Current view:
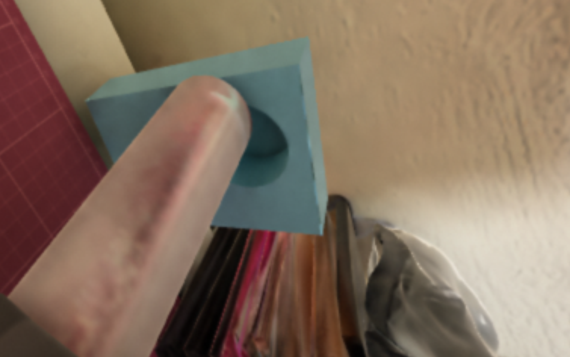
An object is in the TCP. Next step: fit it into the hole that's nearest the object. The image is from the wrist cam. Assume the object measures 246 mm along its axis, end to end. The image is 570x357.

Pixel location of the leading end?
(209, 118)

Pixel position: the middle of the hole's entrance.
(240, 148)

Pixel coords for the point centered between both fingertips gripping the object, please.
(32, 353)

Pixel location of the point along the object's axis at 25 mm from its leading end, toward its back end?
(190, 149)

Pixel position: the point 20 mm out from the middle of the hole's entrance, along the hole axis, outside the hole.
(228, 173)

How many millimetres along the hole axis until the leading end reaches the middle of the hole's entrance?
2 mm

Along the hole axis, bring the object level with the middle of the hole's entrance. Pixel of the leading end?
(210, 116)

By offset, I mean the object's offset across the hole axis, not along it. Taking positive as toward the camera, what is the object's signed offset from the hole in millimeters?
+9 mm

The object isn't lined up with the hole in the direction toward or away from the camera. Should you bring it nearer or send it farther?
Farther

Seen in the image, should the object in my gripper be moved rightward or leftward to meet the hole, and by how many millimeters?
Rightward, 19 mm

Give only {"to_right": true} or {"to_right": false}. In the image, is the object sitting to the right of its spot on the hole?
{"to_right": false}
